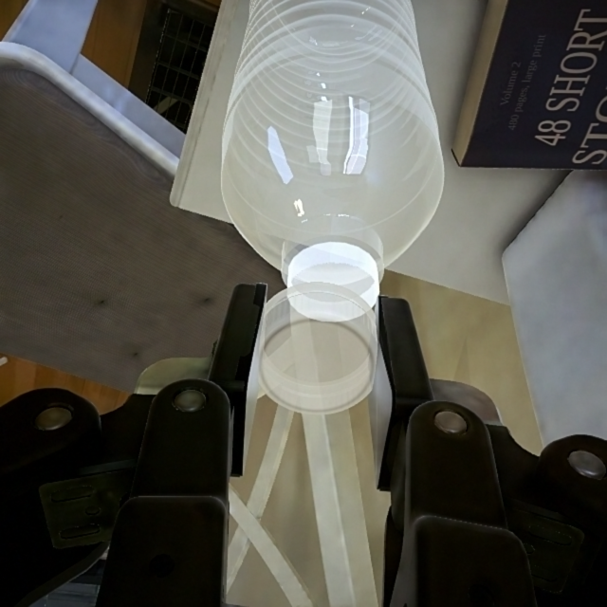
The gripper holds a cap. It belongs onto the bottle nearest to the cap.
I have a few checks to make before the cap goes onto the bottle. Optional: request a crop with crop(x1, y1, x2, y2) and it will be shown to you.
crop(230, 260, 430, 460)
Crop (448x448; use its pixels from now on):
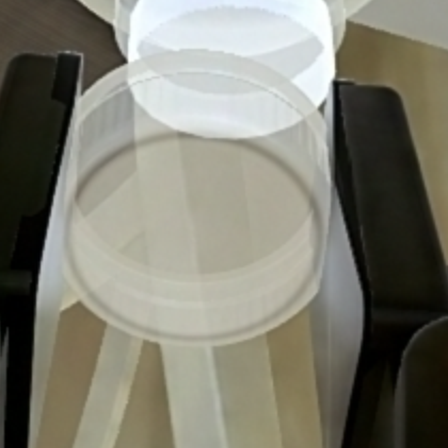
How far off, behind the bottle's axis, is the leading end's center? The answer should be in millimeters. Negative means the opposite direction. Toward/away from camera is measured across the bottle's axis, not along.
-0.5
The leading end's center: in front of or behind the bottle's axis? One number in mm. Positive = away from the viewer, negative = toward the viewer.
-0.5
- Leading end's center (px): x=194, y=172
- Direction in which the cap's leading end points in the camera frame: [0.03, -0.50, 0.87]
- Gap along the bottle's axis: 12.8 mm
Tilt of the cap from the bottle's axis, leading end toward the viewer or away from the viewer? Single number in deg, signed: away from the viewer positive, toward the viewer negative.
20.7
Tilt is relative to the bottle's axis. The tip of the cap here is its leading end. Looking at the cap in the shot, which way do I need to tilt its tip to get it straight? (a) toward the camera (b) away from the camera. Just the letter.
a
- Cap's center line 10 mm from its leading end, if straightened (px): x=193, y=258
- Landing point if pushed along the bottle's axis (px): x=196, y=74
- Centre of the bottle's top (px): x=230, y=77
